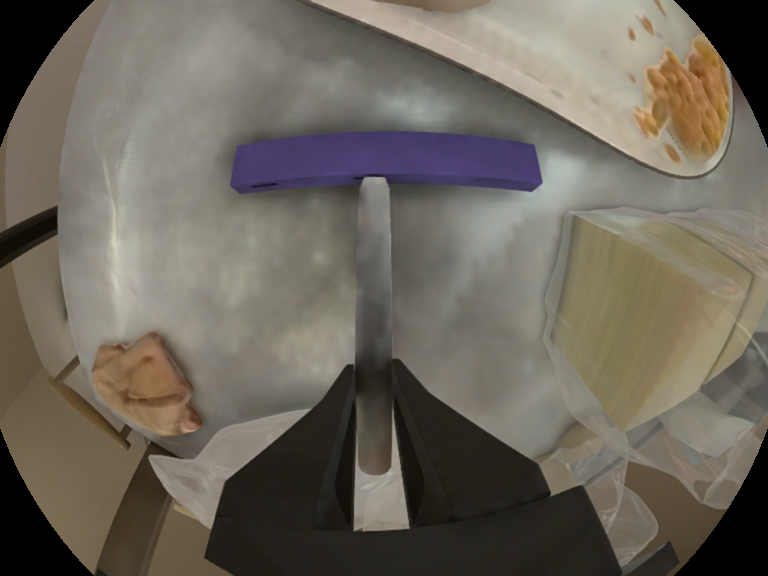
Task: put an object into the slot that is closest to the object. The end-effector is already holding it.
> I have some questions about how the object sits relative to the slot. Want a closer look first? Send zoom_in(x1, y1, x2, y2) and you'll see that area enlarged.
zoom_in(280, 130, 430, 280)
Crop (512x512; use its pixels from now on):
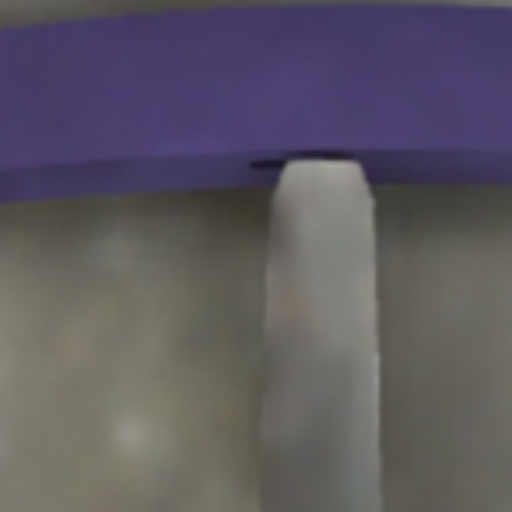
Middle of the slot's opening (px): (303, 163)
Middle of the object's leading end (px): (322, 161)
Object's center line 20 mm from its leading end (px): (320, 344)
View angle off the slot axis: 64°
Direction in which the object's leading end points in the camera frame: [0.01, -0.98, -0.19]
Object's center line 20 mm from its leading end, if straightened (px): (323, 337)
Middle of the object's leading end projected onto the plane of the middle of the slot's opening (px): (322, 150)
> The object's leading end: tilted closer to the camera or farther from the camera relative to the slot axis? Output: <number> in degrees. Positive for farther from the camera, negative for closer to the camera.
-15
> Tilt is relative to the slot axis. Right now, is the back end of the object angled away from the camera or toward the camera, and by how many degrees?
Away from the camera, 15 degrees
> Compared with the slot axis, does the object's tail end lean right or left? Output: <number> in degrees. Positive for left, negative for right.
1
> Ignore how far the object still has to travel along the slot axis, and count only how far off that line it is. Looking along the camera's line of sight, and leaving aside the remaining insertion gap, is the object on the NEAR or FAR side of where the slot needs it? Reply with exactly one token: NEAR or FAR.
NEAR
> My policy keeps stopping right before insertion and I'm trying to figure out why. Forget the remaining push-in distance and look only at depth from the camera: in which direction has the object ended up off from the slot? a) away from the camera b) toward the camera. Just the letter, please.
b
